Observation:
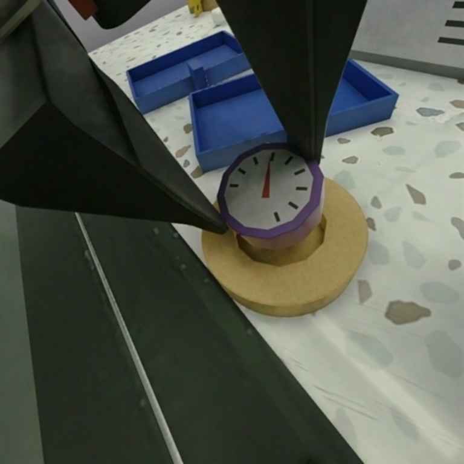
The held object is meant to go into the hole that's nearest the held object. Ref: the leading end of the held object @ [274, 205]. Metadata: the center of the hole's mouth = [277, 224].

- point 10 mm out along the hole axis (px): [276, 213]
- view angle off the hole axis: 35°
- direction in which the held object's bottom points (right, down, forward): [0.36, 0.31, 0.88]
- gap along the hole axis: 16.6 mm
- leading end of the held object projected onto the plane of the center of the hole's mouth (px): [276, 224]

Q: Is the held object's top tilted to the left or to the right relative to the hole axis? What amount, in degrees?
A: left, 9°

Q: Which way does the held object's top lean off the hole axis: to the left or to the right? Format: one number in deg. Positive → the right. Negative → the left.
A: -9

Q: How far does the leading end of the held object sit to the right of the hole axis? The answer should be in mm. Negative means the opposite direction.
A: -0.7

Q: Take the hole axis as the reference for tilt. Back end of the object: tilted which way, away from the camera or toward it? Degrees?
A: Toward the camera, 14°

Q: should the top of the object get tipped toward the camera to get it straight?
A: no
